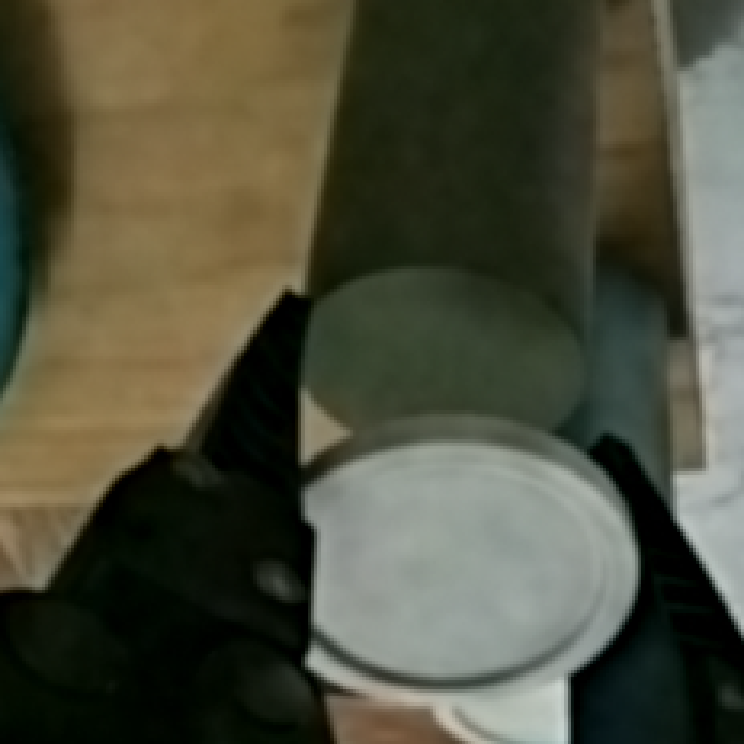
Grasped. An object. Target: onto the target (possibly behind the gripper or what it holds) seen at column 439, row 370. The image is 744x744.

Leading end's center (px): [447, 554]
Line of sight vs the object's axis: 44 degrees
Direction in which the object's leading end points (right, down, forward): [-0.06, -0.51, 0.86]
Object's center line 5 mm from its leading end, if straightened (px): [444, 591]
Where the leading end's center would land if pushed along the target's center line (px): [463, 339]
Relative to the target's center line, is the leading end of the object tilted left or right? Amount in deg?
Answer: Left, 4 degrees
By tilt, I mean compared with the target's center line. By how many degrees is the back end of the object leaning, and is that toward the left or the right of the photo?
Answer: 4°, toward the right.
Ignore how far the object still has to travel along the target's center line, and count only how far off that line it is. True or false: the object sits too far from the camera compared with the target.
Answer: False
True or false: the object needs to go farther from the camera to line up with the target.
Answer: True
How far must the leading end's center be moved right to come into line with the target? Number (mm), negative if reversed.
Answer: -3
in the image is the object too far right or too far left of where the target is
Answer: too far right
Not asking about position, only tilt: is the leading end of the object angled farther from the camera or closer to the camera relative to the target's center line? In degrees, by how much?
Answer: Farther, 13 degrees
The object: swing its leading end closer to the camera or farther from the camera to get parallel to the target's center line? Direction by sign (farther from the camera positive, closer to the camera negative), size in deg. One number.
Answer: -13
